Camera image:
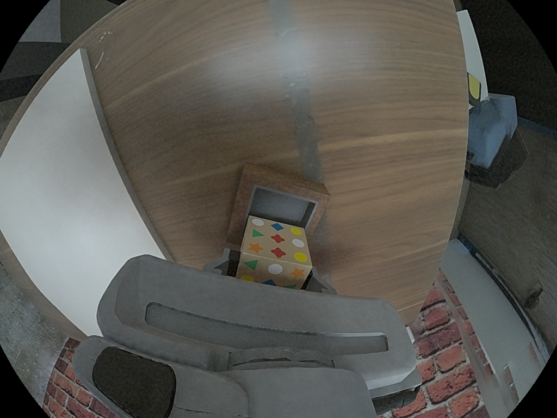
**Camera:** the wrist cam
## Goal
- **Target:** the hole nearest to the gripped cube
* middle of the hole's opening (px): [277, 221]
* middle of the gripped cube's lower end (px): [269, 243]
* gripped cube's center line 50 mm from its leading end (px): [269, 280]
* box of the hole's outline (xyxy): [242, 187, 316, 249]
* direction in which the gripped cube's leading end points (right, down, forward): [-0.03, -0.47, 0.88]
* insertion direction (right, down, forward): [-0.04, -0.49, 0.87]
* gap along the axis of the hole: 1.8 mm
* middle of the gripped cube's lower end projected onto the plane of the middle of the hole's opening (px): [269, 242]
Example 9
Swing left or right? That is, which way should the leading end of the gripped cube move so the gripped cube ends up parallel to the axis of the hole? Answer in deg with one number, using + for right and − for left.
-0.6
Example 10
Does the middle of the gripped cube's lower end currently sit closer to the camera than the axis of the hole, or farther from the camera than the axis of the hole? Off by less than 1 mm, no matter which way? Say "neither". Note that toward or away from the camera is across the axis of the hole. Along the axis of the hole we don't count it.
farther
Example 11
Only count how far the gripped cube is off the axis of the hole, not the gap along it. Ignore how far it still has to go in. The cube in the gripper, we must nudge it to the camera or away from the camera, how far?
To the camera, 25.2 mm.
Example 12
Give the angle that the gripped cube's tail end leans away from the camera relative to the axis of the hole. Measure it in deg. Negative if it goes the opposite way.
-1.1
